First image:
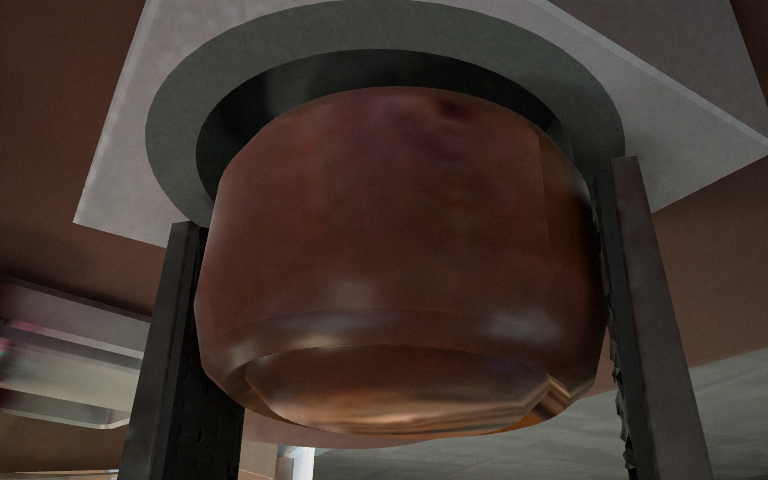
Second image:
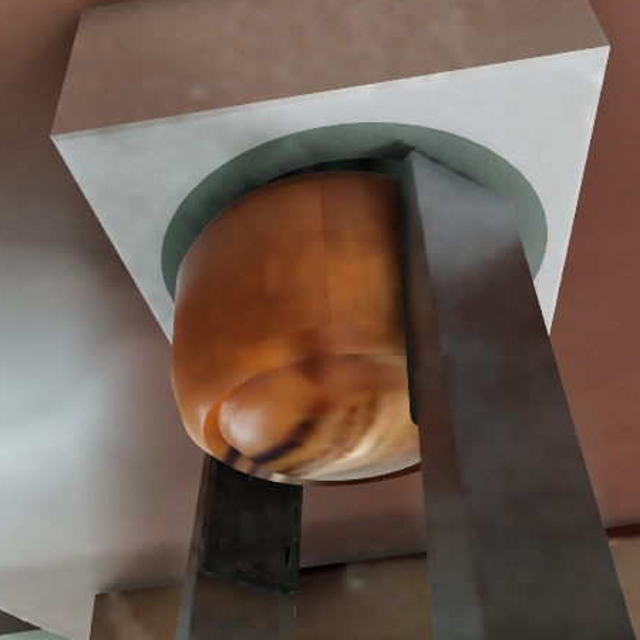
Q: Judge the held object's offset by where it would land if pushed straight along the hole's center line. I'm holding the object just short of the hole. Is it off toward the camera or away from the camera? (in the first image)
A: It's off away from the camera.
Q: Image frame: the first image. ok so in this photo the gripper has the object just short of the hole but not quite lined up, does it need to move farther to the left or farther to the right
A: farther to the left
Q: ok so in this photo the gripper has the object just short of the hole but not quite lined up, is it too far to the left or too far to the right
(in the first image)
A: too far to the right
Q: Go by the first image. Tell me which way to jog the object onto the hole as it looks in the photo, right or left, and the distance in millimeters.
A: Left, 4 millimeters
